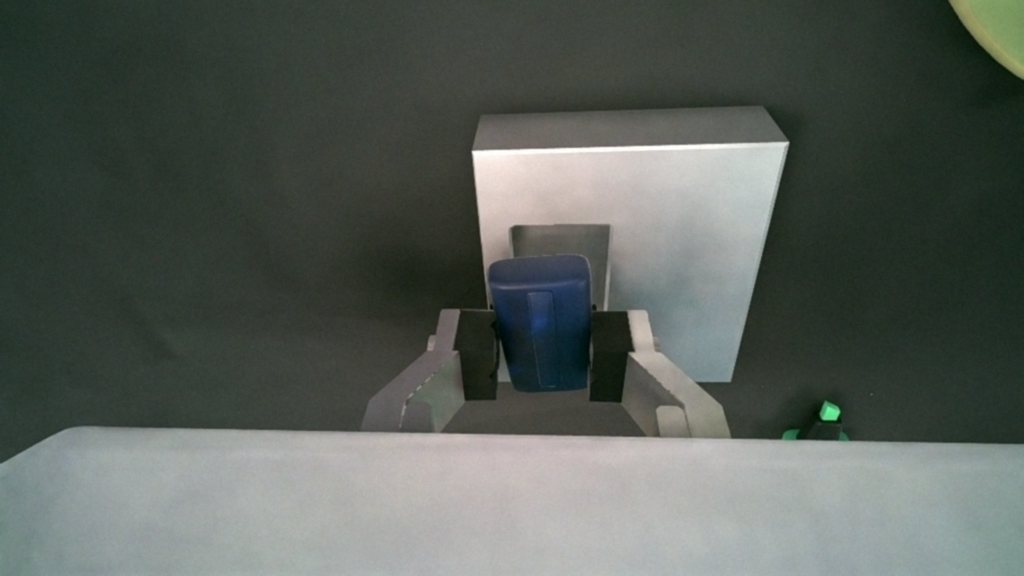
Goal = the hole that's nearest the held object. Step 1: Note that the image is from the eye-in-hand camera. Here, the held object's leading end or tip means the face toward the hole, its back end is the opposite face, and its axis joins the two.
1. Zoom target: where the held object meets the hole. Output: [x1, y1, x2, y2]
[440, 180, 670, 410]
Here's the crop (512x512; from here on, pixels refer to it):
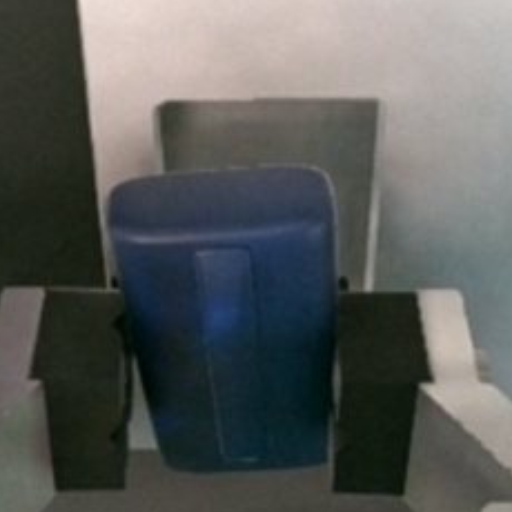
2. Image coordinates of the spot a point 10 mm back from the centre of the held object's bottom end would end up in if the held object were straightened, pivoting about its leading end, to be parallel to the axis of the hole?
(231, 348)
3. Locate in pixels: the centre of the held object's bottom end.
(232, 291)
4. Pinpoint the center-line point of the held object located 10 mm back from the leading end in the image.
(231, 347)
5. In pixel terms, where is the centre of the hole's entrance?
(269, 238)
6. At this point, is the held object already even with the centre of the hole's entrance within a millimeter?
no
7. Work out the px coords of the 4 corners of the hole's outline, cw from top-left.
(151, 100), (387, 96), (371, 357), (169, 358)
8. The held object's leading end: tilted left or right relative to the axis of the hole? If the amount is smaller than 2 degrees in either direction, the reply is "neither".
neither
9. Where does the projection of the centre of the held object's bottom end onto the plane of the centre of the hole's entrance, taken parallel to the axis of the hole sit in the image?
(232, 263)
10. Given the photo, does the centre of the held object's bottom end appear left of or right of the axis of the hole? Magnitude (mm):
left, 4.5 mm
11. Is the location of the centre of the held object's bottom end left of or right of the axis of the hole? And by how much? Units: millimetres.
left, 4.5 mm
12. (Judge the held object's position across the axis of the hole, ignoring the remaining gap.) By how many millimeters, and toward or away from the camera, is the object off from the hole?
4.0 mm away from the camera.
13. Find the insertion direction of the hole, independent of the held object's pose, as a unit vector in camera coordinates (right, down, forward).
[0.05, -0.62, 0.79]
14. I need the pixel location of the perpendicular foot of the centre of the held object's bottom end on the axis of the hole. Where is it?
(269, 265)
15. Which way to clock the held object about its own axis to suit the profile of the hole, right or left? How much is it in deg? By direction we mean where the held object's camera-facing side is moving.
right, 4.2 degrees
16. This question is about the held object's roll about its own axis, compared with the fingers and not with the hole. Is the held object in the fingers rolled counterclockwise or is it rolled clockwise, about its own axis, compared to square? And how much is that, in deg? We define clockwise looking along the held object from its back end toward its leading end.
counterclockwise, 5.9 degrees
